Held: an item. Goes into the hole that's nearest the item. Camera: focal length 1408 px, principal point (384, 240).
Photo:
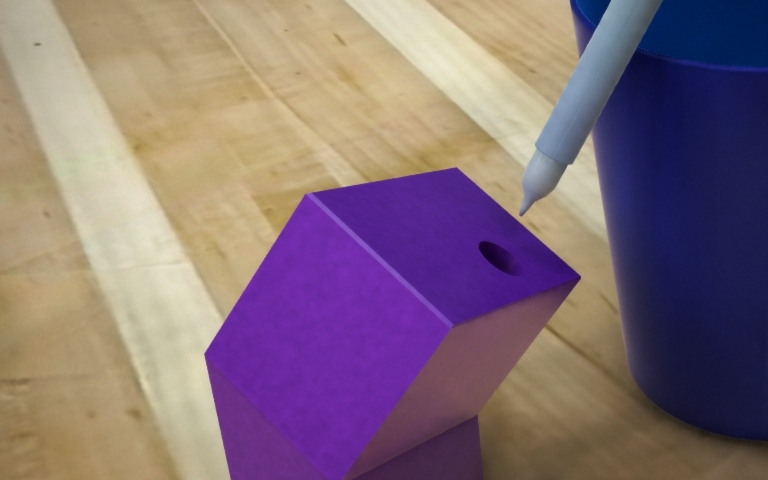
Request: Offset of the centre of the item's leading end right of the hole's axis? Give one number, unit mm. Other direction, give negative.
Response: -1.8
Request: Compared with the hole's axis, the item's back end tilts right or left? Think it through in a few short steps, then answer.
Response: Leading end at (520, 215)
30 mm back along its center line: (594, 79)
If it were straight, that would be at (610, 90)
The difference has a component of 19.8 px left
At about 5.45 px/mm, that's 19.8 / 5.45 = 3.6 mm
Its back end leans asin(3.6 / 30) = 7° that way, so its leading end points right
So: left
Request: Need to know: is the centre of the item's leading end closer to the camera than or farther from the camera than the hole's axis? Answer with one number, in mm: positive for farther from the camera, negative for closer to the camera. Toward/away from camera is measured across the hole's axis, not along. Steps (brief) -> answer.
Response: Leading end at (520, 215), hole at (500, 258)
Gap along the axis ≈ 7.0 mm
Pushed straight in, it lands at (500, 243)
Its miss has a component of 12.0 px farther from the camera
Scale that way ≈ 1.94 px/mm
Offset = 12.0 / 1.94 = 6.2 mm
So: 6.2
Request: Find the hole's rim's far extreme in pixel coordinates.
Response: (506, 250)
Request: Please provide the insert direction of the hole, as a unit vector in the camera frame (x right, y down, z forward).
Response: [-0.51, 0.76, 0.41]
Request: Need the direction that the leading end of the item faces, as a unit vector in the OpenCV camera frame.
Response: [-0.42, 0.83, 0.36]
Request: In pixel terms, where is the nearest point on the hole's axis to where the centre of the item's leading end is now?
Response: (521, 230)
